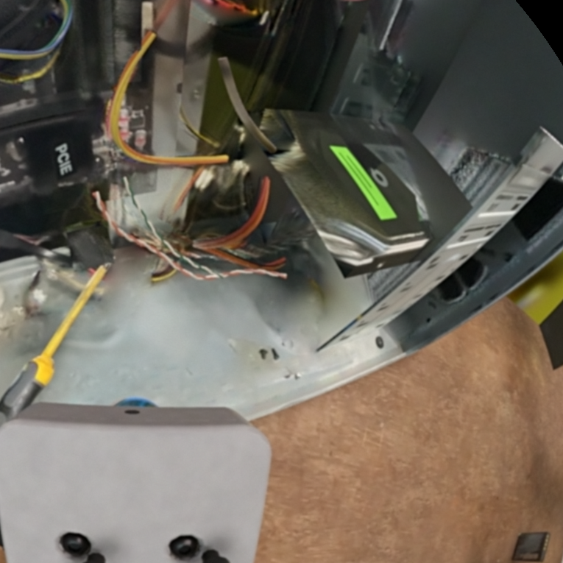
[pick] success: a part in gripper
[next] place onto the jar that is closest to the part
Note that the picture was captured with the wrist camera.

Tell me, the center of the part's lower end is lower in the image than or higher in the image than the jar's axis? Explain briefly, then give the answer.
Bottom at [135, 429], jar at [126, 419]
Gap along the axis ≈ 28.9 mm
Pushed straight on, it lands at [135, 434]
Its miss has a component of 15.2 px toward the bottom of the picture
Scale that way ≈ 1.65 px/mm
Offset = 15.2 / 1.65 = 9.2 mm
=> lower
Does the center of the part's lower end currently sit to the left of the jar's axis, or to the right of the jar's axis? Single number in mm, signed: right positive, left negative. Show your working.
Bottom at [135, 429], jar at [126, 419]
Gap along the axis ≈ 28.9 mm
Pushed straight on, it lands at [135, 434]
Its miss has a component of 9.0 px right
Scale that way ≈ 1.69 px/mm
Offset = 9.0 / 1.69 = 5.3 mm
=> +5.3
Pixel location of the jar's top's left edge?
[104, 418]
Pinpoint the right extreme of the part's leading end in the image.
[168, 429]
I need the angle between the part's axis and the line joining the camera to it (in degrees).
10°
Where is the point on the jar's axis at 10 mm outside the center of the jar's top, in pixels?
[126, 417]
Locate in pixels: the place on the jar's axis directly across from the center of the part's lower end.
[125, 411]
